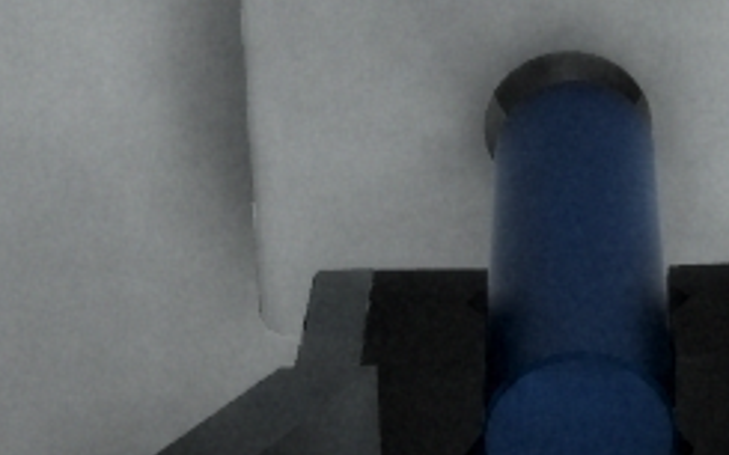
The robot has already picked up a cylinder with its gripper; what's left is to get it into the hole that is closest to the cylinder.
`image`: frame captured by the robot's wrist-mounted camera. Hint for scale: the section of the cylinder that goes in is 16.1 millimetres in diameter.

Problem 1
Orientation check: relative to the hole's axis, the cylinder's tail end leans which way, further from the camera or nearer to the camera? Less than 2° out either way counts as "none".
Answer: none

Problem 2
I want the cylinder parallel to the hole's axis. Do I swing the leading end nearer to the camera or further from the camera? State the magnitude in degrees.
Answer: 0°

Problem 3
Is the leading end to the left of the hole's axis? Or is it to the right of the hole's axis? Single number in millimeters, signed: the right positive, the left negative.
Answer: 0.6

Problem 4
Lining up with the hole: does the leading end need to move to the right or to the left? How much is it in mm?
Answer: left, 0.6 mm

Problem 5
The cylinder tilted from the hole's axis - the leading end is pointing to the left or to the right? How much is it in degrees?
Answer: 0°

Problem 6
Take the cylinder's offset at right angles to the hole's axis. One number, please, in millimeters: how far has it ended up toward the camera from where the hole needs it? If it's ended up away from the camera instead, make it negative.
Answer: -1.8 mm
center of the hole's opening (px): x=568, y=128
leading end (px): x=575, y=150
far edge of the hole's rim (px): x=568, y=202
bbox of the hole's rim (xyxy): [485, 53, 650, 201]
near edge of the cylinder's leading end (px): x=574, y=78
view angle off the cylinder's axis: 27°
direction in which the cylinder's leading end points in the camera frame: [-0.07, -0.35, 0.93]
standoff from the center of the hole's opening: 1.4 mm
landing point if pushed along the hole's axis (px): x=574, y=143
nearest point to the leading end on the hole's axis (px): x=568, y=134
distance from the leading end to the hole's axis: 1.9 mm
